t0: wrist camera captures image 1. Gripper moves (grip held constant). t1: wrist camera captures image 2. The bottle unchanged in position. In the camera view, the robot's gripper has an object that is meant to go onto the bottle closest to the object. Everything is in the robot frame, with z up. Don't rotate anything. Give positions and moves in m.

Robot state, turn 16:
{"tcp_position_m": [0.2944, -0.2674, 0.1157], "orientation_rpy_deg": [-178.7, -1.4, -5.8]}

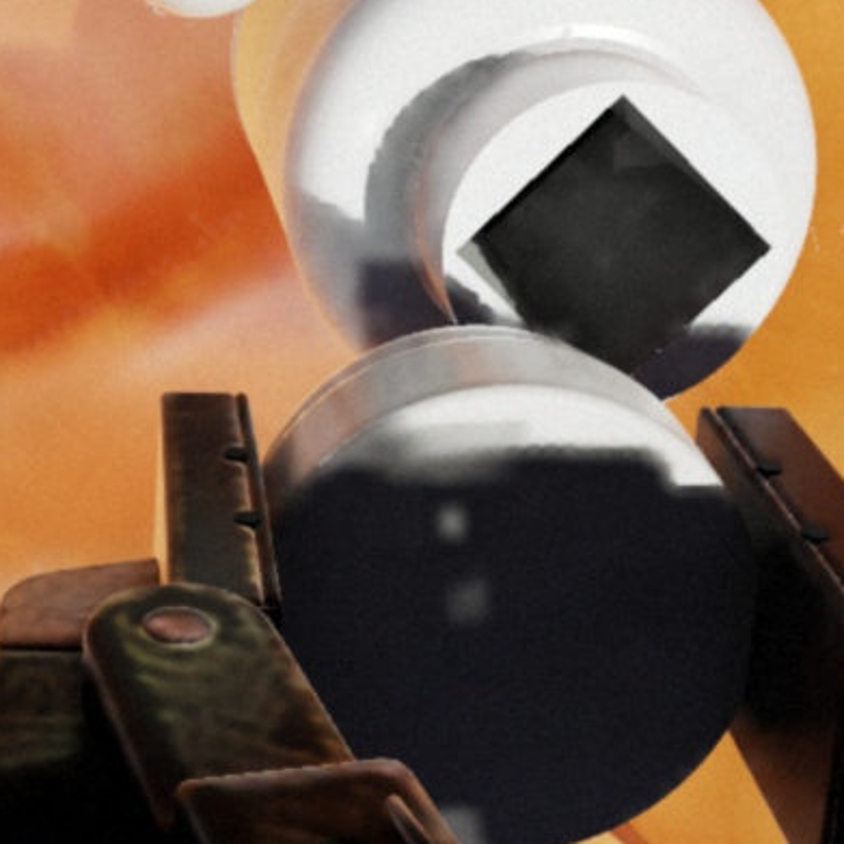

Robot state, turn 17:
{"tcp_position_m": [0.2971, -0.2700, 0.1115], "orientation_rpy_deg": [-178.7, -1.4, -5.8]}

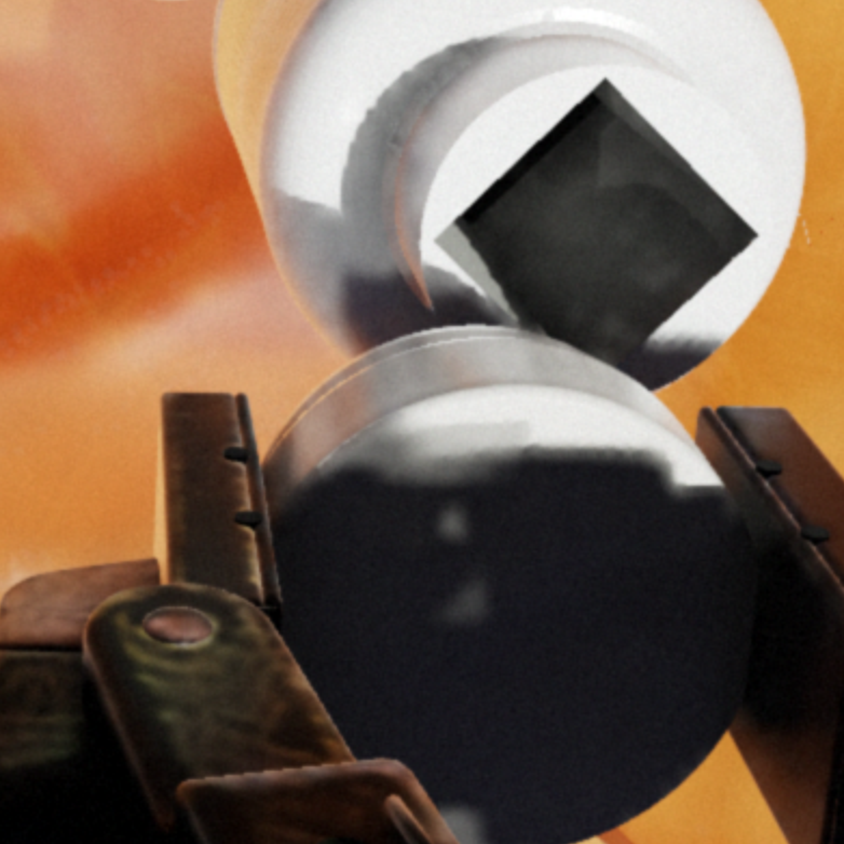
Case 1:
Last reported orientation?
[-178.7, -1.4, -5.8]

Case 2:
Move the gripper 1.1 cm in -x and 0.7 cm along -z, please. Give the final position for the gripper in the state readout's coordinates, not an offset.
[0.2861, -0.2700, 0.1045]

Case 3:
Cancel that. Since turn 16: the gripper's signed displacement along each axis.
[0.0027, -0.0026, -0.0042]
